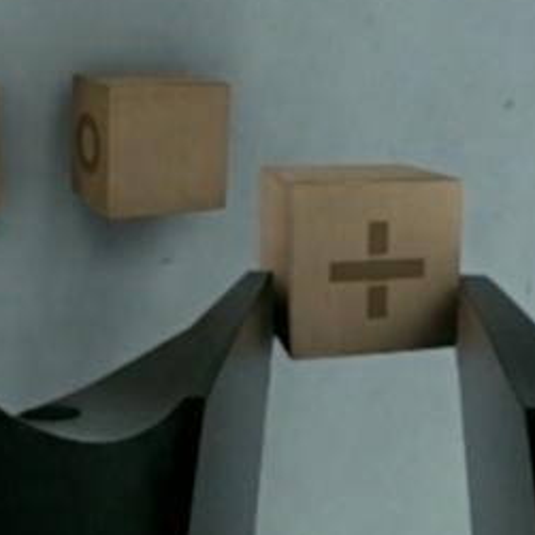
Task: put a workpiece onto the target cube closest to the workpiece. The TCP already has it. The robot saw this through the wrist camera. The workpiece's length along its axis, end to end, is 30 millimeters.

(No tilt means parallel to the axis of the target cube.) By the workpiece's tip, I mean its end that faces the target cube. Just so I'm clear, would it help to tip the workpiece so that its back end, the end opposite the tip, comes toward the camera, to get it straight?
No
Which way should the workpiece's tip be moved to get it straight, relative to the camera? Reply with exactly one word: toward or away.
toward
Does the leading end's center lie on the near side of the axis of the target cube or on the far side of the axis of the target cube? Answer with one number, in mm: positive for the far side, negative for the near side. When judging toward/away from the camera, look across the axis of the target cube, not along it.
20.5
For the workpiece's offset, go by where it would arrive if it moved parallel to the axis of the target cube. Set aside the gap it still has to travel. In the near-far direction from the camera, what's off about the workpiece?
It's too far from the camera.
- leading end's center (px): [333, 239]
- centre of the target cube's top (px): [170, 150]
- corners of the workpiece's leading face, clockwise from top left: [258, 165], [406, 163], [403, 307], [259, 316]
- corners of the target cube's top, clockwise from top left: [109, 84], [233, 82], [227, 210], [107, 221]
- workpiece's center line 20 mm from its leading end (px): [361, 258]
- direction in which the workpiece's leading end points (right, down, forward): [-0.32, -0.17, 0.93]
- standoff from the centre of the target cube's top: 41.6 mm
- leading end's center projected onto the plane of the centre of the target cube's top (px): [236, 194]
